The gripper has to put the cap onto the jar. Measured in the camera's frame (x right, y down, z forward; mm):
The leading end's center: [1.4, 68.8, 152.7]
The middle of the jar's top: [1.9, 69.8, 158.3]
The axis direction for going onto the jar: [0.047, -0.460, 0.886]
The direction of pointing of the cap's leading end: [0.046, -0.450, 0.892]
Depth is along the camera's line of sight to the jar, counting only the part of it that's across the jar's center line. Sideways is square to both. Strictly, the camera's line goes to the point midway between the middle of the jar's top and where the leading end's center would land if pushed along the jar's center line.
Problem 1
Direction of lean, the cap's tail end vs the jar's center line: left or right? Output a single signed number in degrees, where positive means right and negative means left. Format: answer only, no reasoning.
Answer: 0

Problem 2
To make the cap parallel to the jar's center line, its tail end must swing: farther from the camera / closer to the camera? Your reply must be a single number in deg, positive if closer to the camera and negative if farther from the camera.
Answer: -1

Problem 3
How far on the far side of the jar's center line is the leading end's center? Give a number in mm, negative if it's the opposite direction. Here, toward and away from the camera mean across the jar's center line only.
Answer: -3.5
